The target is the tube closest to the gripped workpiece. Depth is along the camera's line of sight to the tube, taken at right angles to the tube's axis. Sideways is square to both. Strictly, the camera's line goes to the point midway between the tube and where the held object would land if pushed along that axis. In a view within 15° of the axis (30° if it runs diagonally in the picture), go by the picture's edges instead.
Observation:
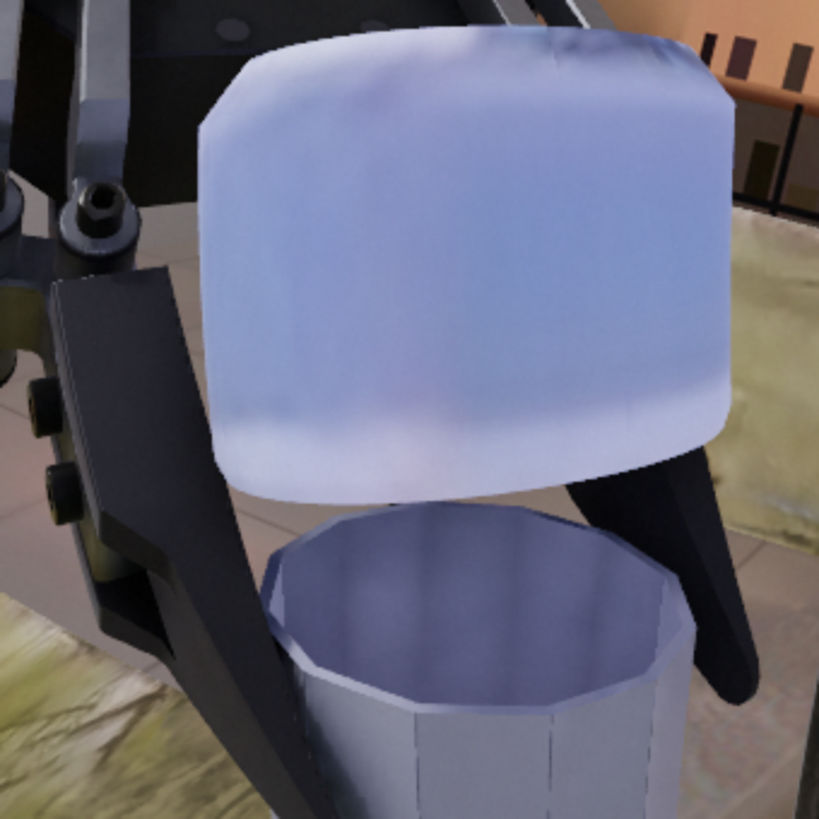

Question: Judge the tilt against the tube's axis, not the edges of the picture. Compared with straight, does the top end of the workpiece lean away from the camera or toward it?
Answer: away

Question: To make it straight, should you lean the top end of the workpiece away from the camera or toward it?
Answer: toward

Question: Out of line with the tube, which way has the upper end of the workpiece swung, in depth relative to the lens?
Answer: Away from the lens

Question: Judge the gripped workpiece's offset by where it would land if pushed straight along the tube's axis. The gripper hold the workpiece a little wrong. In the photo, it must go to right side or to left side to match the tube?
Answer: Right side

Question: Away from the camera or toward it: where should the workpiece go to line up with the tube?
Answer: Toward it

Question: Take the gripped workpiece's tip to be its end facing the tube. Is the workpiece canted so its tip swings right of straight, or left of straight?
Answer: Right
